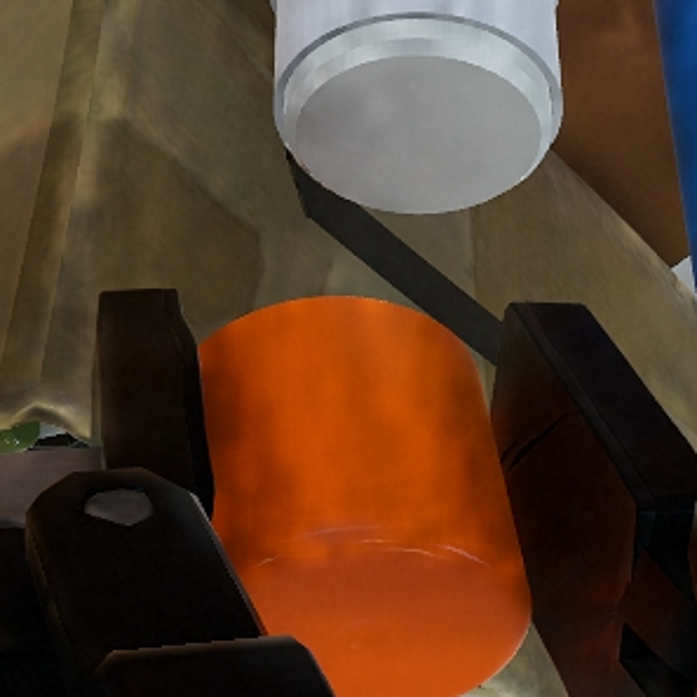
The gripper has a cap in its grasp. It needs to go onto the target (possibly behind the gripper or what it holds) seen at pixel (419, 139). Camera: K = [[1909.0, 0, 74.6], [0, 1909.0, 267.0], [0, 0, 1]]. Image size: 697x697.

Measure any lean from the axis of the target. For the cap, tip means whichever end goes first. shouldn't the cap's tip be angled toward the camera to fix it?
yes
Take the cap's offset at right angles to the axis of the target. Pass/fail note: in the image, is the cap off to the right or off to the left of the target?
Off to the left
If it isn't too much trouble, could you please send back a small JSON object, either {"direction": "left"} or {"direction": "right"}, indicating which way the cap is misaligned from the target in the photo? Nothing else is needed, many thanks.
{"direction": "left"}
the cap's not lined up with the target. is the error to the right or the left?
to the left
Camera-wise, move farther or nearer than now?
Nearer
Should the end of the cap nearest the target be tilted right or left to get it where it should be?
right
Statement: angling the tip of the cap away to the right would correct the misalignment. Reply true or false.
true
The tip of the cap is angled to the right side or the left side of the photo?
It is angled to the left side.
